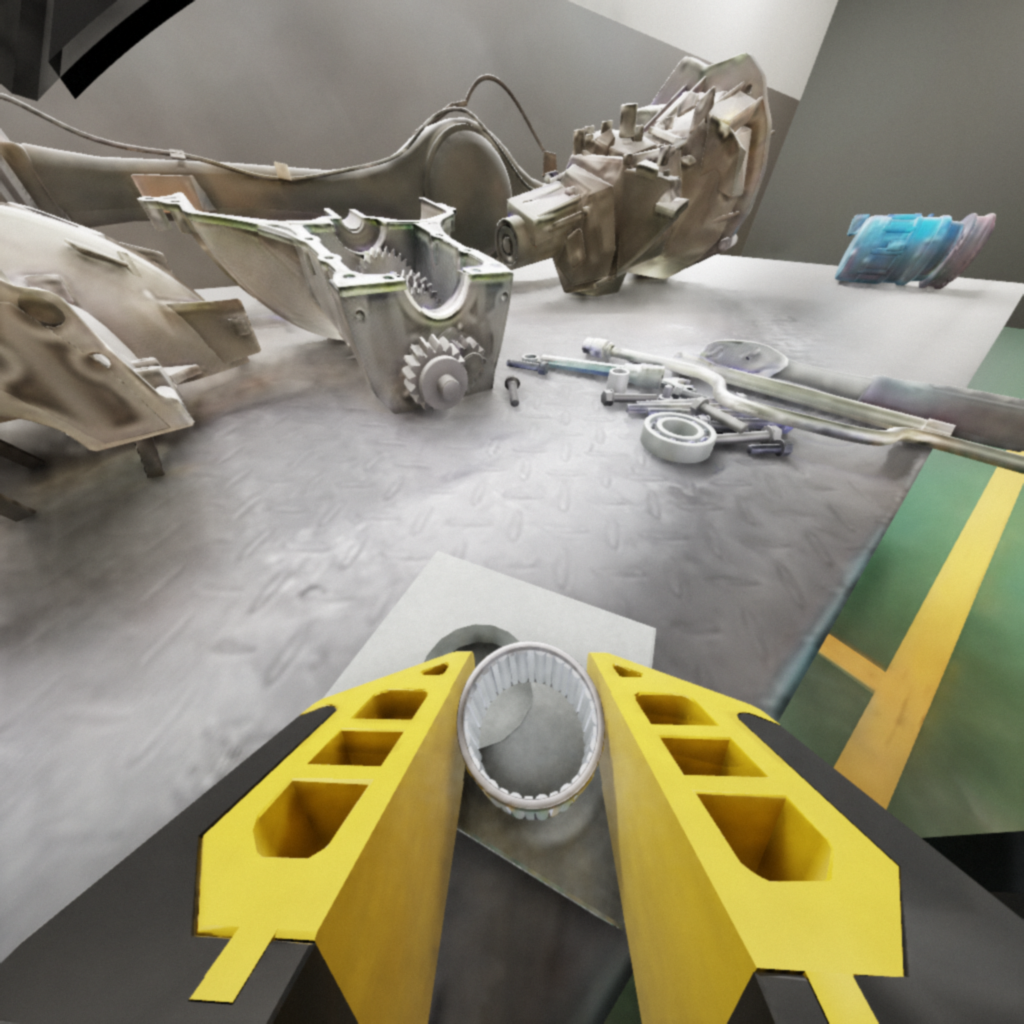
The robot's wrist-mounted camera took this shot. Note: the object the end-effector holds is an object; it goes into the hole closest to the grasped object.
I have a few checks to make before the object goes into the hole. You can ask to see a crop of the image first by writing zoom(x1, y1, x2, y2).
zoom(210, 404, 830, 1024)
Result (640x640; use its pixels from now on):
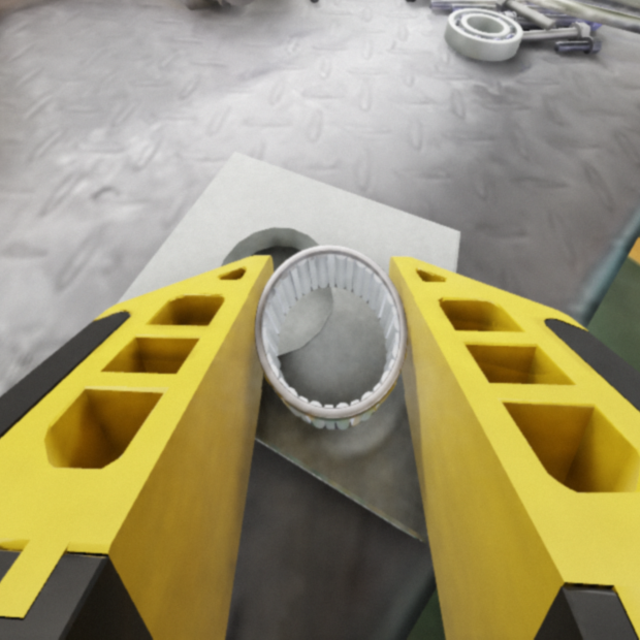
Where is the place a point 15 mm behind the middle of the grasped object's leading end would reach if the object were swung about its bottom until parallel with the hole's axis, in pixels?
[335, 328]
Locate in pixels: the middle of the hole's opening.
[275, 283]
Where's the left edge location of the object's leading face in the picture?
[270, 351]
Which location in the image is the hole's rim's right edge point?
[335, 279]
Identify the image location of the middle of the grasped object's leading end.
[331, 346]
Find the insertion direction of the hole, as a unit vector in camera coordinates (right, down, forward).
[-0.01, 0.74, 0.68]
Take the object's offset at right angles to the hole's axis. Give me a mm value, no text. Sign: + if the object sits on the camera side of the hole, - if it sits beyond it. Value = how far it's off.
18.0
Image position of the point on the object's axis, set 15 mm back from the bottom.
[330, 328]
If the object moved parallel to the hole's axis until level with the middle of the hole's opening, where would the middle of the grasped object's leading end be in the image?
[330, 350]
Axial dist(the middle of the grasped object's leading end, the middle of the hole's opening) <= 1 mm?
no
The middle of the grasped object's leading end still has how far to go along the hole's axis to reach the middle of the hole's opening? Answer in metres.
0.0046 m
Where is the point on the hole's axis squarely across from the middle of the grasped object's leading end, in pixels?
[274, 277]
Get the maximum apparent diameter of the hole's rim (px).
130
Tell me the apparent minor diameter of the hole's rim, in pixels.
119
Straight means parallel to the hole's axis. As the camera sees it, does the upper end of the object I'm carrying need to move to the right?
Yes
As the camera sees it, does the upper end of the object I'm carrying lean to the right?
No
